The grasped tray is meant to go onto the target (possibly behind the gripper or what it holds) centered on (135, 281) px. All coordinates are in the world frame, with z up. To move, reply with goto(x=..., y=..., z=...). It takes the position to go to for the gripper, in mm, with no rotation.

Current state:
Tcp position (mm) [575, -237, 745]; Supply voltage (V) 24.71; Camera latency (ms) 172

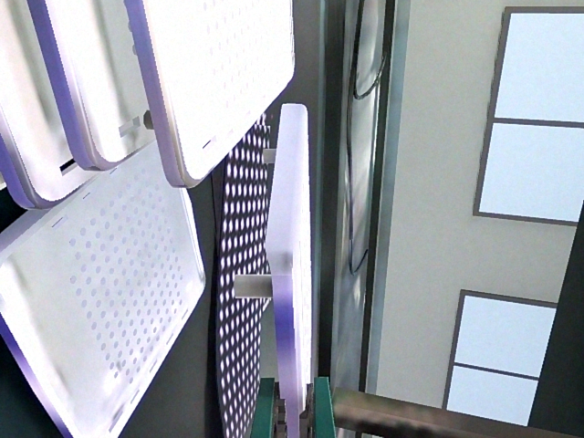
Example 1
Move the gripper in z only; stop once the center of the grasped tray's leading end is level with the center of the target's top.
goto(x=575, y=-237, z=680)
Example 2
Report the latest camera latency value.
172 ms
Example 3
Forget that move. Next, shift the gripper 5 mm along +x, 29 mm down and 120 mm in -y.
goto(x=580, y=-357, z=716)
